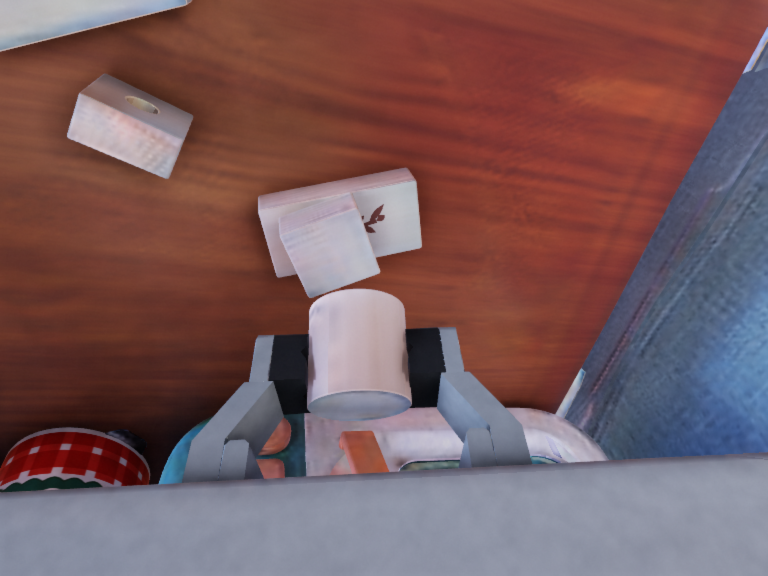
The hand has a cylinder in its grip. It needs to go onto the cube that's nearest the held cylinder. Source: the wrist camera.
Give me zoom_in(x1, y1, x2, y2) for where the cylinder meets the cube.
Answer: zoom_in(160, 160, 460, 460)
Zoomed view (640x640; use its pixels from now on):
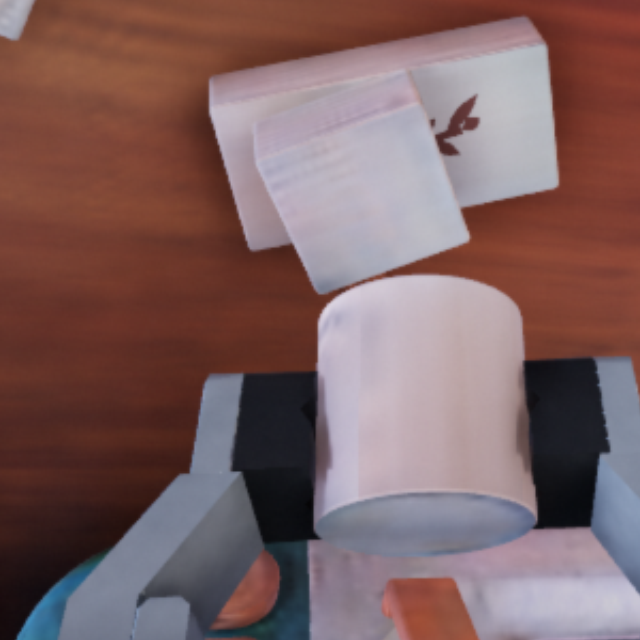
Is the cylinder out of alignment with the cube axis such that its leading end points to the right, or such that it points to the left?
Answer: Right
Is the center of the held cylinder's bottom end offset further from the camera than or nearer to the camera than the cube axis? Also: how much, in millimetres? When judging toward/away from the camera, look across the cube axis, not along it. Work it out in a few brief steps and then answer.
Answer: Leading end at [420, 323], cube at [367, 204]
Gap along the axis ≈ 38.2 mm
Pushed straight on, it lands at [385, 194]
Its miss has a component of 5.3 px nearer to the camera
Scale that way ≈ 5.03 px/mm
Offset = 5.3 / 5.03 = 1.1 mm
Final answer: Nearer, 1.1 mm
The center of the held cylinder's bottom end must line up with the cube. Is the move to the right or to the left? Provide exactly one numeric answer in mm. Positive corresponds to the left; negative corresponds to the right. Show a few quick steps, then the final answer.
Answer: Leading end at [420, 323], cube at [367, 204]
Gap along the axis ≈ 38.2 mm
Pushed straight on, it lands at [385, 194]
Its miss has a component of 19.7 px to the right
Scale that way ≈ 5.81 px/mm
Offset = 19.7 / 5.81 = 3.4 mm
Final answer: 3.4
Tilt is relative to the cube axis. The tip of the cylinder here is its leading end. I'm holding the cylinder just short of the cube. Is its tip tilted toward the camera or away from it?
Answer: Toward the camera.
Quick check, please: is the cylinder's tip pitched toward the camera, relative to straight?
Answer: Yes
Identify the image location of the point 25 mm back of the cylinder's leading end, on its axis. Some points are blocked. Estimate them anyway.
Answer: [425, 492]
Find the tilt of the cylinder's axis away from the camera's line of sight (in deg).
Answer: 63°
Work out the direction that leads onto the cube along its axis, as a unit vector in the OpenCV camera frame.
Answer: [-0.20, -0.54, 0.81]
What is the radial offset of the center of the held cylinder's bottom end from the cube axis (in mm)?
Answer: 3.5 mm
